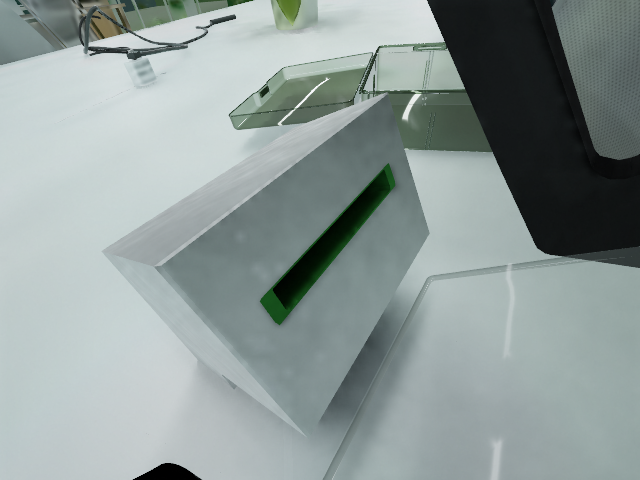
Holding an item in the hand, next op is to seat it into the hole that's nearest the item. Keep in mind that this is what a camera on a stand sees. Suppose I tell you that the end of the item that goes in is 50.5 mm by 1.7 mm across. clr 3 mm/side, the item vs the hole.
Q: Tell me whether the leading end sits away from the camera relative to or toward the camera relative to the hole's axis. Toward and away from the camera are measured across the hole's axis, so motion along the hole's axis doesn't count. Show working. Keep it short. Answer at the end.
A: Leading end at (382, 367), hole at (344, 228)
Gap along the axis ≈ 22.5 mm
Pushed straight in, it lands at (304, 336)
Its miss has a component of 22.5 px toward the camera
Scale that way ≈ 2.55 px/mm
Offset = 22.5 / 2.55 = 8.8 mm
=> toward
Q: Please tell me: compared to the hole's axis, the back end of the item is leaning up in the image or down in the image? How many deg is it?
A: 12 degrees up
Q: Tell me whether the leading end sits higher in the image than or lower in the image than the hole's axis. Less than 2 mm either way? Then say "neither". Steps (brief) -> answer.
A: Leading end at (382, 367), hole at (344, 228)
Gap along the axis ≈ 22.5 mm
Pushed straight in, it lands at (304, 336)
Its miss has a component of 112.9 px down in the image
Scale that way ≈ 3.81 px/mm
Offset = 112.9 / 3.81 = 29.6 mm
=> lower
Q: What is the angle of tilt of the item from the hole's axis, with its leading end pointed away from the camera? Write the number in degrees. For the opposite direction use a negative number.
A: +14
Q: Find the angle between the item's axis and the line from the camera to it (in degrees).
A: 46
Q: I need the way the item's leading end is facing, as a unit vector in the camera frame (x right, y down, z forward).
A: [-0.55, 0.22, 0.80]
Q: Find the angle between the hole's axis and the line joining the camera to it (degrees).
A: 50
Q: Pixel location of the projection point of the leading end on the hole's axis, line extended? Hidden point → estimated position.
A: (420, 228)
